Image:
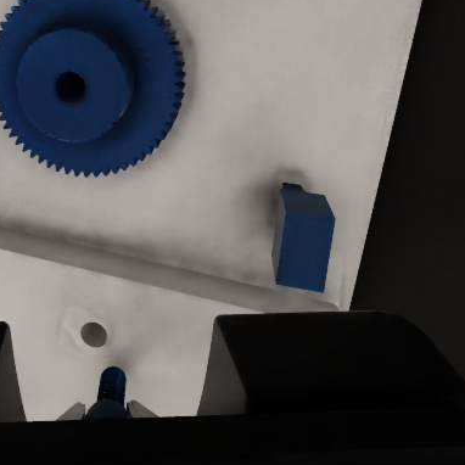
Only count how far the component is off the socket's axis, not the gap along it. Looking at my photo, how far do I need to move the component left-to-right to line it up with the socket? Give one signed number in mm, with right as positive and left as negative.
-10 mm
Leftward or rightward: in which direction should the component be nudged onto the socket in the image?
Leftward
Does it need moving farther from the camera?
No.
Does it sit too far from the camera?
Yes.
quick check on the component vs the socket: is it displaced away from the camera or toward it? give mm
away from the camera, 8 mm
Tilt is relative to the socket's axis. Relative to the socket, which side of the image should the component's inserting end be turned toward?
Right
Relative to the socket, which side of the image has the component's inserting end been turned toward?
Left
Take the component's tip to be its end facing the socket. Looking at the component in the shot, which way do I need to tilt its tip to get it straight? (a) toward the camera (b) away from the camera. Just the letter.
a
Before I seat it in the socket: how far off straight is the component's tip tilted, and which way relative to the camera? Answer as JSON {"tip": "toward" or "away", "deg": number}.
{"tip": "away", "deg": 12.4}
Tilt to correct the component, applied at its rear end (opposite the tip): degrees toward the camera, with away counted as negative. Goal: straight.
-12.4°
